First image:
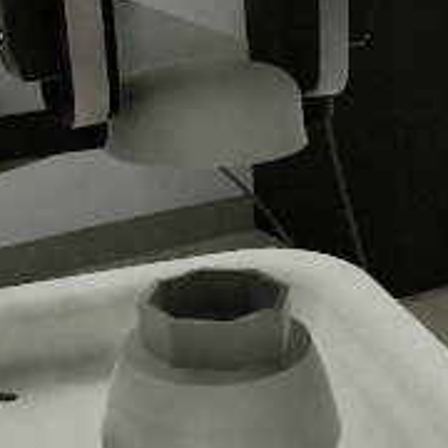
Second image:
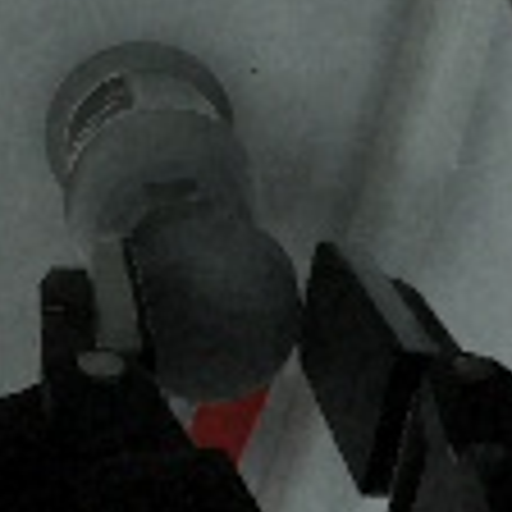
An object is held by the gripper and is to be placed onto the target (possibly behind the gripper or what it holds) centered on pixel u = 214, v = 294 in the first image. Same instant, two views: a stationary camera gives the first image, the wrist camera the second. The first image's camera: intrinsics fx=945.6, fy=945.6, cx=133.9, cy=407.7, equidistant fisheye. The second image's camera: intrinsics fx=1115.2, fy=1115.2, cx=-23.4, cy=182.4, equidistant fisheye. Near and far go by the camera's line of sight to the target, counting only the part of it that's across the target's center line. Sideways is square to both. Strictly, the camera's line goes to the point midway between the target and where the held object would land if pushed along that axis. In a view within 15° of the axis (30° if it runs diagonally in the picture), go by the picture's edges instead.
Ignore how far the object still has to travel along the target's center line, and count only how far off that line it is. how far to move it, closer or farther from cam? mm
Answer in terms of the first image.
closer, 2 mm

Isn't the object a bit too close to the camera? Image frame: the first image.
No
